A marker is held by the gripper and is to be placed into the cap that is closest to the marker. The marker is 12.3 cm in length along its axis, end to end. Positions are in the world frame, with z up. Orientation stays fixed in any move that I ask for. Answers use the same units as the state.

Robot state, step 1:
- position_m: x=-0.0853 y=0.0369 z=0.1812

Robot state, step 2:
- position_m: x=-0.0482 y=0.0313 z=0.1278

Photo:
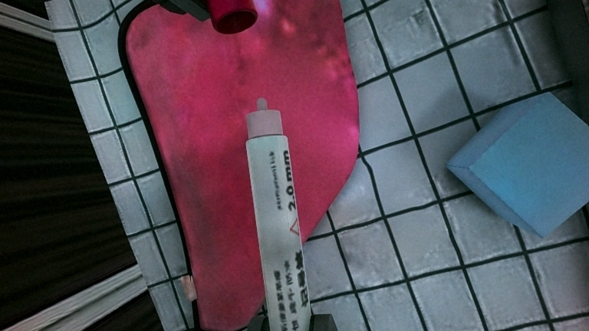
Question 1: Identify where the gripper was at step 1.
x=-0.0853 y=0.0369 z=0.1812
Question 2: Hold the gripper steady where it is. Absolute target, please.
x=-0.0482 y=0.0313 z=0.1278
